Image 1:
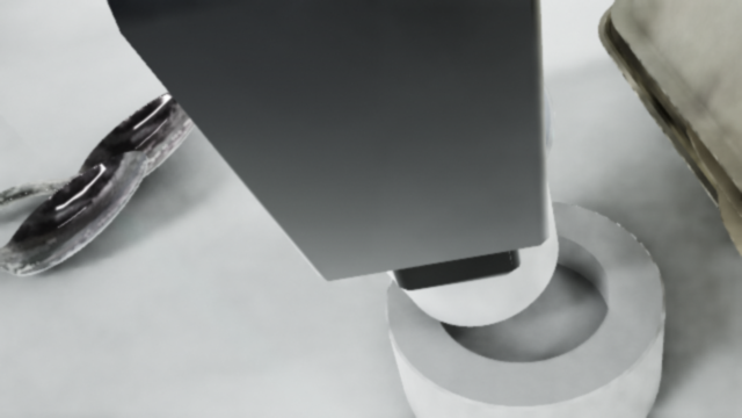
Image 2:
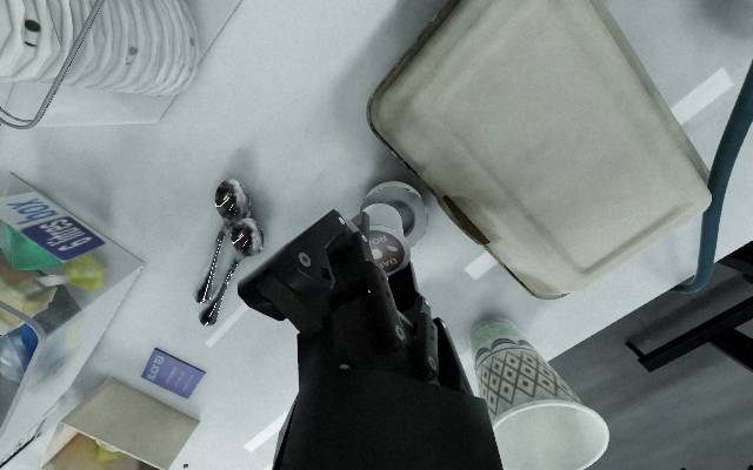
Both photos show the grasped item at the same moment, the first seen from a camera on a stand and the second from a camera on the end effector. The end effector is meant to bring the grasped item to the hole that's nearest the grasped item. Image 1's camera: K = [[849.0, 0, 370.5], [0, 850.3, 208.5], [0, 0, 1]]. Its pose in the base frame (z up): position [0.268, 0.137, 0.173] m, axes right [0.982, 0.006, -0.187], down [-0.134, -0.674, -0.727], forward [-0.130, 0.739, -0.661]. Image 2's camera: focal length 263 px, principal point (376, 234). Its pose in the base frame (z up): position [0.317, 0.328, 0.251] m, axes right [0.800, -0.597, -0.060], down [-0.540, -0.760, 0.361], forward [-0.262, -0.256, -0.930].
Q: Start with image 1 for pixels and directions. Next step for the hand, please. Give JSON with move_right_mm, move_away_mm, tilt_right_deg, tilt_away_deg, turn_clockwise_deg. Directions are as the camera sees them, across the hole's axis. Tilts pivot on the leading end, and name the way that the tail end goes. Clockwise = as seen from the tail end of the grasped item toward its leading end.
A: {"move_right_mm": 8.4, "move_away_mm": -7.3, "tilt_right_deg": 10, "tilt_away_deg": 11, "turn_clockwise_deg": 0}
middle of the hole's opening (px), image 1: (520, 291)
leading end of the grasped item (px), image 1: (478, 255)
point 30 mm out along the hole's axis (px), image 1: (509, 194)
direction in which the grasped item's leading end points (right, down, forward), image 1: [0.35, 0.56, 0.75]
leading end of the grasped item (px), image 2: (380, 221)
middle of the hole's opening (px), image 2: (393, 220)
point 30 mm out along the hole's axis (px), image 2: (392, 232)
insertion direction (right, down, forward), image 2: [0.06, -0.36, 0.93]
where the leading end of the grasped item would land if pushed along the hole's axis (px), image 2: (380, 219)
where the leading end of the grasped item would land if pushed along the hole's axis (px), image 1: (481, 272)
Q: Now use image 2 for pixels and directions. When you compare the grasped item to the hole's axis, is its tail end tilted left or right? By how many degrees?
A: left, 0.7 deg
